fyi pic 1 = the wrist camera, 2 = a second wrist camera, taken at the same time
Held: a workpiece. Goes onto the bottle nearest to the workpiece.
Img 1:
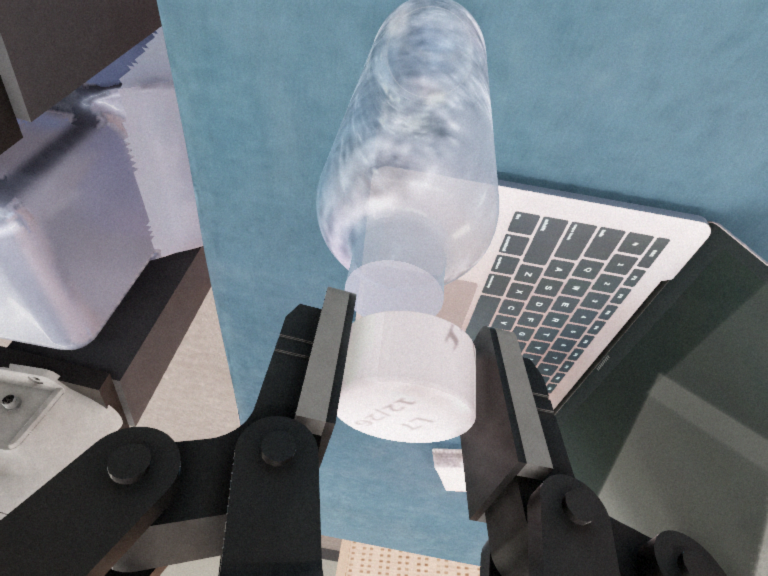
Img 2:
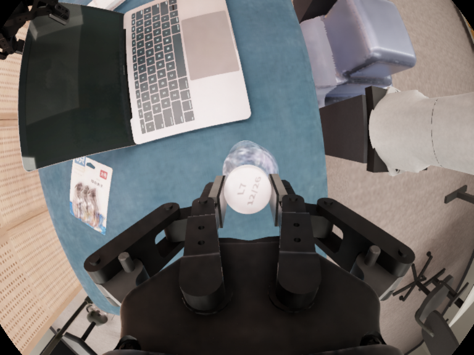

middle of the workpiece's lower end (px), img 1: (407, 349)
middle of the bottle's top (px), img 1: (393, 296)
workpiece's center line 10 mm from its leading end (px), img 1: (404, 387)
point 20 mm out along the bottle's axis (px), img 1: (383, 359)
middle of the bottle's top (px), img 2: (253, 182)
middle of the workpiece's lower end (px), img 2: (247, 186)
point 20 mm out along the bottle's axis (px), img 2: (255, 188)
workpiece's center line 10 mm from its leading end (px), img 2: (247, 188)
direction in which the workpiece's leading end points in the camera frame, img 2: [0.04, -0.13, 0.99]
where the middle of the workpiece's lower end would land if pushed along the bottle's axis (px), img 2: (246, 181)
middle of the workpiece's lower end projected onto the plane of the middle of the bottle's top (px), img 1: (413, 302)

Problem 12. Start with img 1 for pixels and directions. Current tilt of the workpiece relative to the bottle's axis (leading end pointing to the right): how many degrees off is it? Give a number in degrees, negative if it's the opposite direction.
-1

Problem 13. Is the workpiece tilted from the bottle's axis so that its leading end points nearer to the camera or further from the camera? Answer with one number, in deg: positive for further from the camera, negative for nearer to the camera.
-4

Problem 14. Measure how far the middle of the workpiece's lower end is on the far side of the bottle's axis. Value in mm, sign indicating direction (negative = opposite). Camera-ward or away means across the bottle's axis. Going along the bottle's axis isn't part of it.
+1.5

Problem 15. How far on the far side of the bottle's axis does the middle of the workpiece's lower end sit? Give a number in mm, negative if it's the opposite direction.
+1.5

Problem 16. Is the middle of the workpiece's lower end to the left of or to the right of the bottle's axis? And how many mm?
right, 5.5 mm

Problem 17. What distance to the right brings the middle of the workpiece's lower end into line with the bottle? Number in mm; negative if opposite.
-5.5

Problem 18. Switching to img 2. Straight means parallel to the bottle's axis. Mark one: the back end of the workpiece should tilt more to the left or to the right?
right

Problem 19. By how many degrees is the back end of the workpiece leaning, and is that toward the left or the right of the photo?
2°, toward the left.
